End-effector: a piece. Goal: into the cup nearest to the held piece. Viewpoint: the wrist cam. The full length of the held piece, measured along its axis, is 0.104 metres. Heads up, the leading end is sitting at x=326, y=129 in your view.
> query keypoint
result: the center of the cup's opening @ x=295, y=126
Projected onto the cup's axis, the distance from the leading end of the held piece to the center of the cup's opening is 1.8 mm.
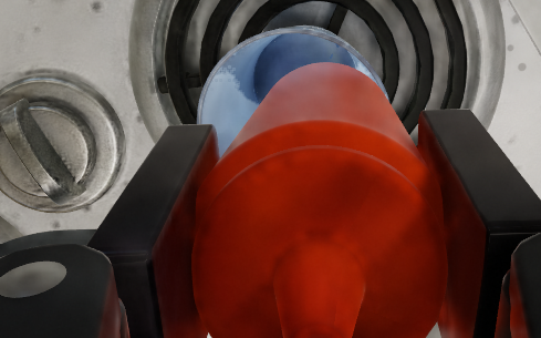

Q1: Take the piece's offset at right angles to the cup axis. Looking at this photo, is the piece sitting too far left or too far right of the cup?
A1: It's sitting too far right.
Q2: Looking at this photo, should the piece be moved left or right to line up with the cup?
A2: It should be moved left.
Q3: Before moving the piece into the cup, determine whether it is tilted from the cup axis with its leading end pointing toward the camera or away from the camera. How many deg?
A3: away, 5 degrees
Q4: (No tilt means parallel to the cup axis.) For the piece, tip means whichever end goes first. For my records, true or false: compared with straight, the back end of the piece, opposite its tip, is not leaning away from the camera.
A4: True
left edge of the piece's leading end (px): x=258, y=119
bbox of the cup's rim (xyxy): [201, 33, 388, 213]
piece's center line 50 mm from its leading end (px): x=323, y=186
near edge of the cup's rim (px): x=309, y=33
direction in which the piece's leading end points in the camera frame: [-0.03, -0.17, 0.98]
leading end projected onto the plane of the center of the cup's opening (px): x=326, y=127
